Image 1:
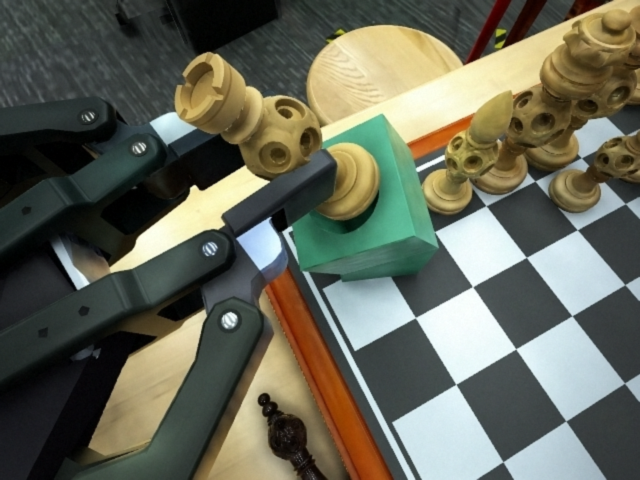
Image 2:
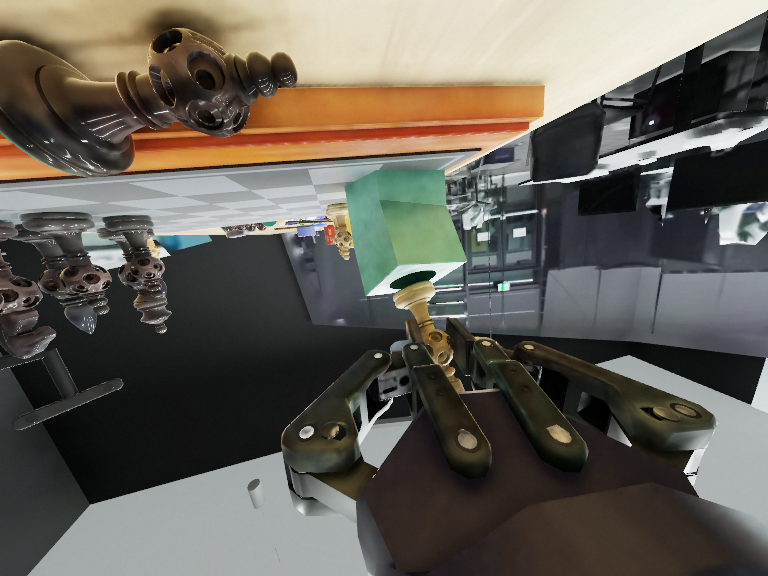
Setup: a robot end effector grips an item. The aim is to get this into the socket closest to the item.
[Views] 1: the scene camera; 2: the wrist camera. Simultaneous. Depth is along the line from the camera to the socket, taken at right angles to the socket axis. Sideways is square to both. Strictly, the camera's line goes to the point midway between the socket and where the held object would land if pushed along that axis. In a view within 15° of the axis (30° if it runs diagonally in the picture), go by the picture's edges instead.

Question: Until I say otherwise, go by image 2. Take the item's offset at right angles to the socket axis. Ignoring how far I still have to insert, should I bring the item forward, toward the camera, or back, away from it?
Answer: I should bring it forward.

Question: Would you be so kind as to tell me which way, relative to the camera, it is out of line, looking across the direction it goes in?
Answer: Away from the camera

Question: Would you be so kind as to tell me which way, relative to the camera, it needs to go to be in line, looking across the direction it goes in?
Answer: Toward the camera

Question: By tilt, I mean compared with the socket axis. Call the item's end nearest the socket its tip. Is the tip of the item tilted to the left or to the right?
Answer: The tip is tilted to the left.

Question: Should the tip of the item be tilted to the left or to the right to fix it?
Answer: The tip should be tilted to the right.

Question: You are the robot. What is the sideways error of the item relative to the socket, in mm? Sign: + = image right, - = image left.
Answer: -2.4 mm
